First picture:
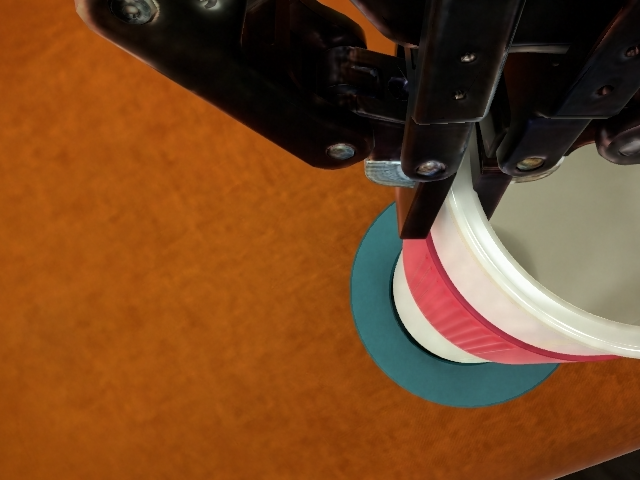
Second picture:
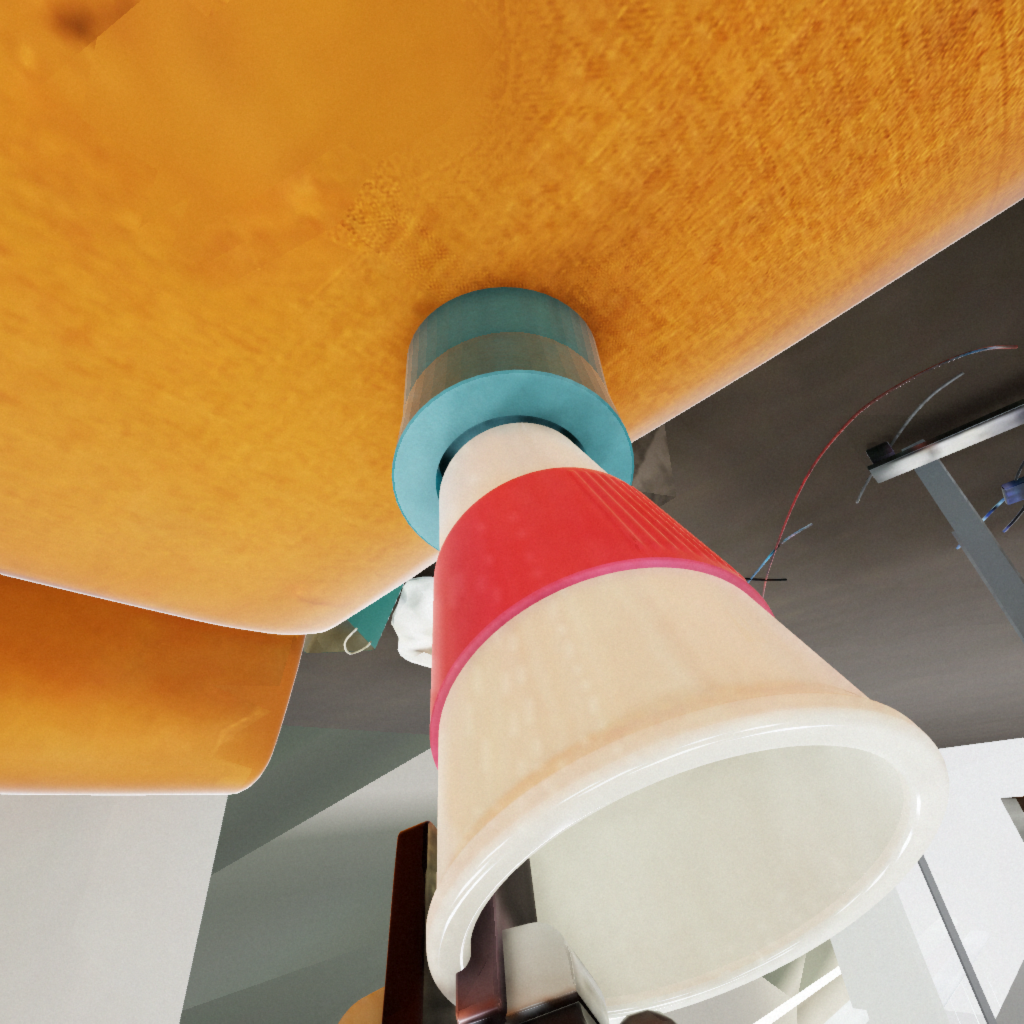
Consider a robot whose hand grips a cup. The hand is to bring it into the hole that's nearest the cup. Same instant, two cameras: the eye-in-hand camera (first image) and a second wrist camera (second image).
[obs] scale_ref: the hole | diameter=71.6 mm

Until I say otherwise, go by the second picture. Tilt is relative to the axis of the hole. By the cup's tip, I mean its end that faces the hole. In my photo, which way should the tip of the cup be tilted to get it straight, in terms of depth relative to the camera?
Toward the camera

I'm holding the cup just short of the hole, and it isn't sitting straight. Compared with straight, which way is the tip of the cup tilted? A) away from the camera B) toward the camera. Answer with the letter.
A

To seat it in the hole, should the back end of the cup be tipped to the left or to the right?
left
